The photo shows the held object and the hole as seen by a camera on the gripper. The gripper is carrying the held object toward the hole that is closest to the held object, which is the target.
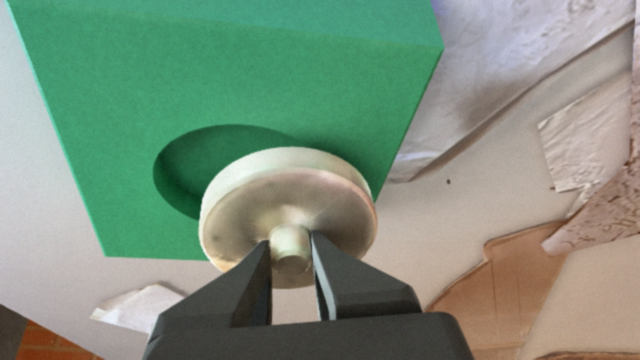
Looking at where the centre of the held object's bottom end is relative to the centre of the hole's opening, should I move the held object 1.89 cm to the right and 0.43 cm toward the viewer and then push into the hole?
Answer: No. That move goes the wrong way. Tilt the held object's back end 2° to the left and 11° away from the viewer, pivoting on its leading end. Move the held object 1.89 cm to the left and 0.43 cm toward the viewer. Then push it straight in.
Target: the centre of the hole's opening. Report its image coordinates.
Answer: (242, 184)
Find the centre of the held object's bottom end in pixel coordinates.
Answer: (288, 212)
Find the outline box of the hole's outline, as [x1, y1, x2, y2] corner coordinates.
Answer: [152, 124, 328, 229]
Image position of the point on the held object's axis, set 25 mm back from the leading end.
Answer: (291, 260)
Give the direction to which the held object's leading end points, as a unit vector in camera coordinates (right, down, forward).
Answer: [-0.10, -0.66, 0.74]
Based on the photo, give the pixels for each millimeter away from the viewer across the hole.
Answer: 1.5
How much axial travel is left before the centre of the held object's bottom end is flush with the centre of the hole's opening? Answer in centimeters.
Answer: 1.01 cm
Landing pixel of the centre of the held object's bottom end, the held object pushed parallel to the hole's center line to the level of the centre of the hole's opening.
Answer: (288, 192)
